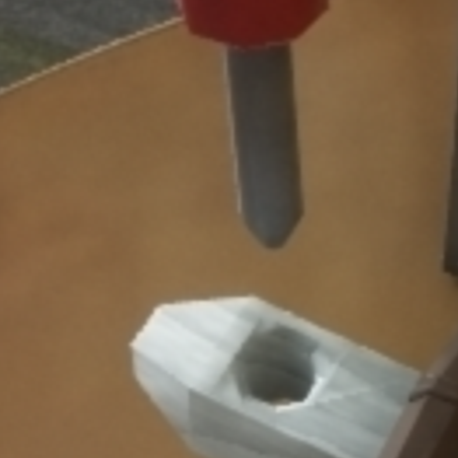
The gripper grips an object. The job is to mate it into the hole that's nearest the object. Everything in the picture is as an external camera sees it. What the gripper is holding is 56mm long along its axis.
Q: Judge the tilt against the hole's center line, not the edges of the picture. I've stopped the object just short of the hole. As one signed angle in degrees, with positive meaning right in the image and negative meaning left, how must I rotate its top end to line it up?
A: 3°
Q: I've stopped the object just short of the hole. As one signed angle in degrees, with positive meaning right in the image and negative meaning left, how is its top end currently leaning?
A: -3°
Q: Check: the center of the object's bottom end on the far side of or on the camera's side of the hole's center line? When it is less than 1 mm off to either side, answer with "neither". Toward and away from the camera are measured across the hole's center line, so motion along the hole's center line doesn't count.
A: Far side
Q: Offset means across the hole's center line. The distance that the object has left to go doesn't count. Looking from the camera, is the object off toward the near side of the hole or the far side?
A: Far side
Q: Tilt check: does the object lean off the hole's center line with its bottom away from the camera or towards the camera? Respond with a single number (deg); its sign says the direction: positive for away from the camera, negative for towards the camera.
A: -16
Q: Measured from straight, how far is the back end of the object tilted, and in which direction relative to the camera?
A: 16°, away from the camera
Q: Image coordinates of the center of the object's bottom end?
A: x=274, y=243
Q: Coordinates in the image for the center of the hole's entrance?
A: x=280, y=369
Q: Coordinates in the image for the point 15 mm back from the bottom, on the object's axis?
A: x=263, y=119
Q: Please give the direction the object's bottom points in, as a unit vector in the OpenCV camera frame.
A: [0.00, 0.74, 0.68]
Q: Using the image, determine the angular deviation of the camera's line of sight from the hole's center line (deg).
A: 32
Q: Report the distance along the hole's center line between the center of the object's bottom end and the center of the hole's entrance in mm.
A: 5.7 mm
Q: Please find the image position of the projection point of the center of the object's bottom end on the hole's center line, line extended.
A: x=280, y=338
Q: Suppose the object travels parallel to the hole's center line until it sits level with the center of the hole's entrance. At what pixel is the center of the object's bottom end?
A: x=275, y=276
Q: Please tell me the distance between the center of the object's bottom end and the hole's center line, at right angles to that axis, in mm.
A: 11.4
